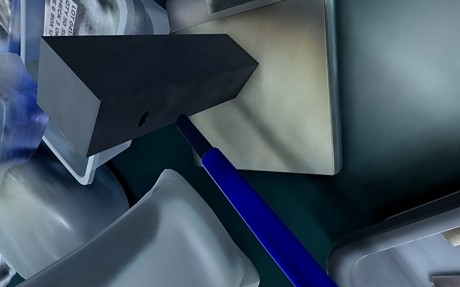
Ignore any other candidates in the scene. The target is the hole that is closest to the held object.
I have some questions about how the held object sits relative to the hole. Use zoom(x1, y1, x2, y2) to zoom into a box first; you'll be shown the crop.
zoom(130, 80, 250, 200)
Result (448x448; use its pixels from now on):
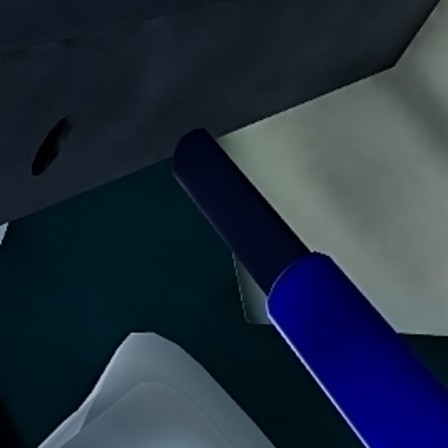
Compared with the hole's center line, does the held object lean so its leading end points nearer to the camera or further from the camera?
Further
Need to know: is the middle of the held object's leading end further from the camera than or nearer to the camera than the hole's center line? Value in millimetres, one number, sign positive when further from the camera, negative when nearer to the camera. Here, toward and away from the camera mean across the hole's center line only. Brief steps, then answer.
Leading end at (178,139), hole at (52,145)
Gap along the axis ≈ 6.8 mm
Pushed straight in, it lands at (136,96)
Its miss has a component of 18.7 px further from the camera
Scale that way ≈ 4.21 px/mm
Offset = 18.7 / 4.21 = 4.4 mm
=> 4.4
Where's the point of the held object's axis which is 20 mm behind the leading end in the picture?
(292,279)
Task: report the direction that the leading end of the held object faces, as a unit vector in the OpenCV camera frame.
[-0.63, -0.73, 0.26]
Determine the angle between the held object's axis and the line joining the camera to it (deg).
63
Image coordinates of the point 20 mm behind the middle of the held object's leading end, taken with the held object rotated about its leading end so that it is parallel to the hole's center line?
(307,271)
